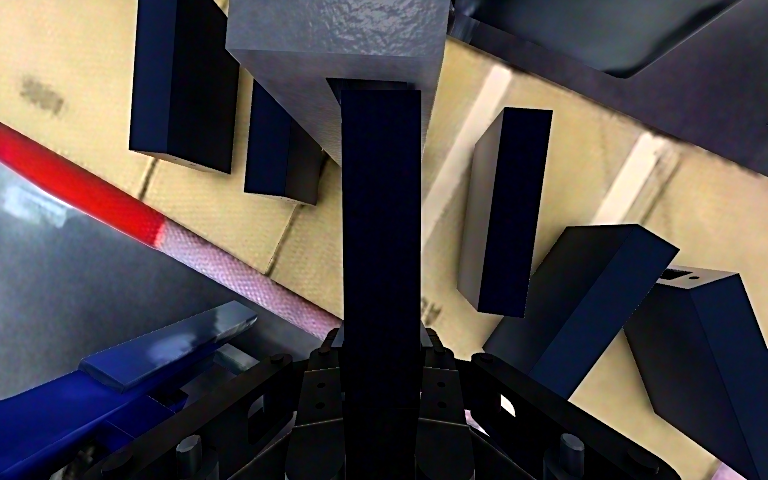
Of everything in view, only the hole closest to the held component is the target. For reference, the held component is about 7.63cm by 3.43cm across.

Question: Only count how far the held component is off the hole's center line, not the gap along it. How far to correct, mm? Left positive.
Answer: 3 mm
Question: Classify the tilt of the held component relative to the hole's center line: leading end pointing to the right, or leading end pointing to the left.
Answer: Left
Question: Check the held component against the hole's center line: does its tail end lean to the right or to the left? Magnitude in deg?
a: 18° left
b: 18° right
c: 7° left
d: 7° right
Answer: d
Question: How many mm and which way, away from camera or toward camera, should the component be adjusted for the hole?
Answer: 3 mm away from the camera.
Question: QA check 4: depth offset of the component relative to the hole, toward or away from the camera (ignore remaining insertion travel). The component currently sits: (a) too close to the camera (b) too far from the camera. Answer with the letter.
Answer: a
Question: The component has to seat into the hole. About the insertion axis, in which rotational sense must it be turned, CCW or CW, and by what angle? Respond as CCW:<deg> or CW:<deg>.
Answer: CCW:6
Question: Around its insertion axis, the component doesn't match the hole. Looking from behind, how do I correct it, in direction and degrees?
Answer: Counter-clockwise by 6°
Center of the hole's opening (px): (376, 121)
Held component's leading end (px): (381, 126)
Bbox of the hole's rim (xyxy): [325, 77, 407, 147]
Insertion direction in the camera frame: [0.11, -0.99, -0.04]
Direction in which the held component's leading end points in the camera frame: [-0.01, -1.00, -0.05]
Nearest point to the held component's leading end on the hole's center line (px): (375, 128)
